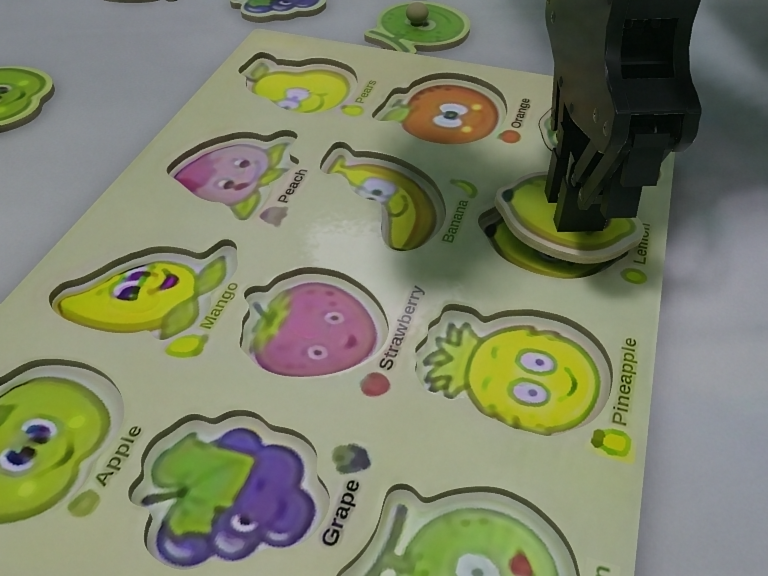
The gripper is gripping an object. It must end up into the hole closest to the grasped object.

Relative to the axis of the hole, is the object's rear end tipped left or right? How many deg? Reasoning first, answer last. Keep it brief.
Bottom at [567, 218]
10 mm back along its center line: [574, 198]
If it were straight, that would be at [572, 198]
The difference has a component of 2.3 px right
At about 2.7 px/mm, that's 2.3 / 2.7 = 0.9 mm
Its rear end leans asin(0.9 / 10) = 5° that way, so its bottom points left
Answer: Right, 5 degrees
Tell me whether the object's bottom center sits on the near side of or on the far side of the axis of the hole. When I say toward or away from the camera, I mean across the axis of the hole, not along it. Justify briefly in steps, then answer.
Bottom at [567, 218], hole at [553, 231]
Gap along the axis ≈ 4.2 mm
Pushed straight in, it lands at [565, 226]
Its miss has a component of 7.5 px to the far side
Scale that way ≈ 1.67 px/mm
Offset = 7.5 / 1.67 = 4.5 mm
Answer: Far side
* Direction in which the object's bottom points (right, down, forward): [-0.08, 0.68, 0.73]
